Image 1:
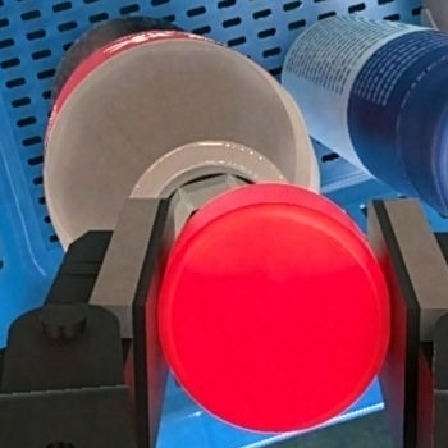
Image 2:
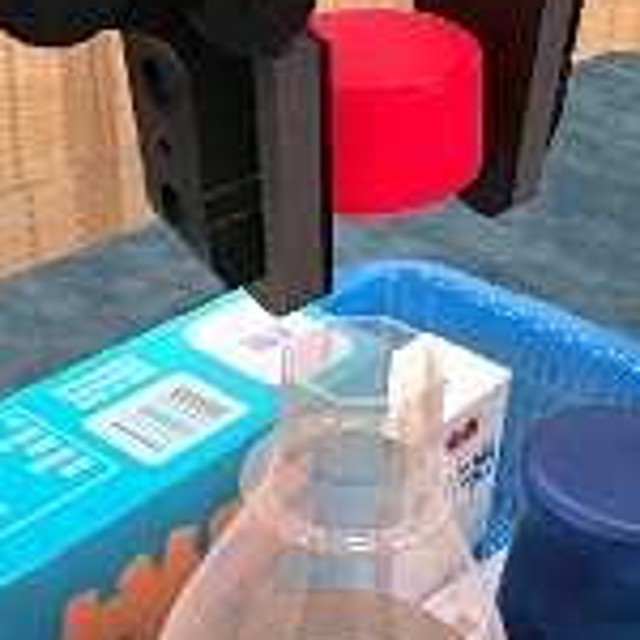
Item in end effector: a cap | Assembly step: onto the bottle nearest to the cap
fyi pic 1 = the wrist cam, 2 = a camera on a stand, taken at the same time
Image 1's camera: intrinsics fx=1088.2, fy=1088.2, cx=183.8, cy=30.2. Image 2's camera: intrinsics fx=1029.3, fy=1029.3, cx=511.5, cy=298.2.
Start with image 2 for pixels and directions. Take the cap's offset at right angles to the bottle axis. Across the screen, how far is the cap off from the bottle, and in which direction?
1.6 mm to the left
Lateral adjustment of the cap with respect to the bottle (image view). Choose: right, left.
Right
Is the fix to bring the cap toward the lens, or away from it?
Toward the lens, 3.8 mm.
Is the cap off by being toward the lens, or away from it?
Away from the lens, 3.8 mm.
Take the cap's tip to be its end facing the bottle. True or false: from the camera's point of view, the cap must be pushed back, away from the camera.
False
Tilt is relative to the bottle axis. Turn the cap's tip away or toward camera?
toward
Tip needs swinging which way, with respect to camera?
Toward the camera.
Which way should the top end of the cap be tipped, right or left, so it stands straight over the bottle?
It should be tipped right.
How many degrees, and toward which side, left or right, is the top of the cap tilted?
8.0 degrees, left
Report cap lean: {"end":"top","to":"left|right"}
{"end":"top","to":"left"}
